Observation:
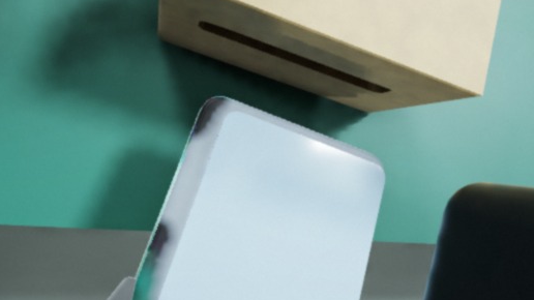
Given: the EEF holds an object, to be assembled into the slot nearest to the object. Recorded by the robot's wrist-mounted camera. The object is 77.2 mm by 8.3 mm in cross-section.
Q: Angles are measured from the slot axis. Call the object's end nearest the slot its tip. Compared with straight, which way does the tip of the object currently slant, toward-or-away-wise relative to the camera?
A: Away from the camera
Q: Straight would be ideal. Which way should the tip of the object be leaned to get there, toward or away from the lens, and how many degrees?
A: Toward the lens, 8°
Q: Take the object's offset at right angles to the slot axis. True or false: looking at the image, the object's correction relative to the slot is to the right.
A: False
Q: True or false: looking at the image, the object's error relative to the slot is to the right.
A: True
